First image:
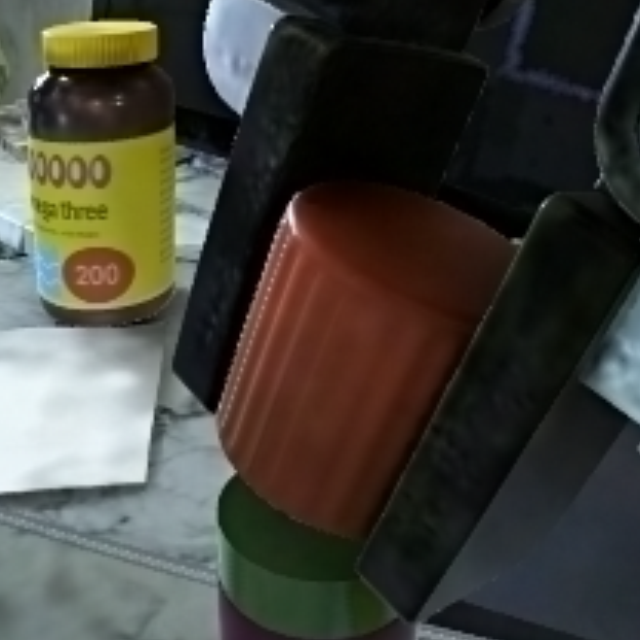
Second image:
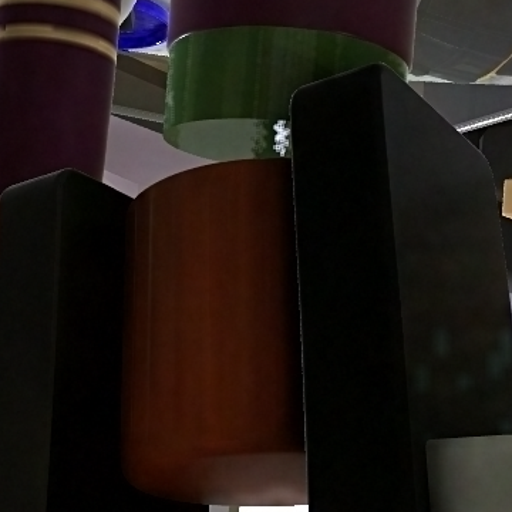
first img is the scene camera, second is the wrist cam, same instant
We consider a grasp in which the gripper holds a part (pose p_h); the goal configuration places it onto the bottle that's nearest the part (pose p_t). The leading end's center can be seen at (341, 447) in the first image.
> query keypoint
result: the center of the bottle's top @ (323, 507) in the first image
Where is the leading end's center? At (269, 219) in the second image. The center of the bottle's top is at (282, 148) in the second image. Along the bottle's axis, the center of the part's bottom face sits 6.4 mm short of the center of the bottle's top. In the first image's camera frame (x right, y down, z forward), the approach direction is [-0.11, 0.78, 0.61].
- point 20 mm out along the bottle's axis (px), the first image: (334, 319)
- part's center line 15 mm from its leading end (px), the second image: (273, 394)
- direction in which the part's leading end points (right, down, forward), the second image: [-0.03, -0.91, 0.41]
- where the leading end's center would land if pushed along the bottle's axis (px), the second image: (275, 144)
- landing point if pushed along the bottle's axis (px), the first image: (337, 502)
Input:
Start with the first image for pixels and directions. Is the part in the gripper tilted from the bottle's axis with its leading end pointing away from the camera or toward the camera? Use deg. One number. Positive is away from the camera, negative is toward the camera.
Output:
3
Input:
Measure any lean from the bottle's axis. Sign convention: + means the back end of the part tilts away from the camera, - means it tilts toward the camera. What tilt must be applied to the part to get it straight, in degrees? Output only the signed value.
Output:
+3
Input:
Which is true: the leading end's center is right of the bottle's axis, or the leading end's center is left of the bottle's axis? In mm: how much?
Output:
1.3 mm right
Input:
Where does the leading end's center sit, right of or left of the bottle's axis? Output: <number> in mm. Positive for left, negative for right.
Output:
-1.3
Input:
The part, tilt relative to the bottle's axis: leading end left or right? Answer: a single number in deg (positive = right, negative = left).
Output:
-16
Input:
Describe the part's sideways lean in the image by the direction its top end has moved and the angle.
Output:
Right, 16°
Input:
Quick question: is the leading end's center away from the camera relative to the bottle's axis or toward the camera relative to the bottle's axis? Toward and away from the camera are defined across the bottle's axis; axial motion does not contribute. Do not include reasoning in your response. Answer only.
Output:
away
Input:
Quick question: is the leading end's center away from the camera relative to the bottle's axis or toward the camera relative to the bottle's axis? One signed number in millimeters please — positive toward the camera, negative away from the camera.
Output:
-0.9
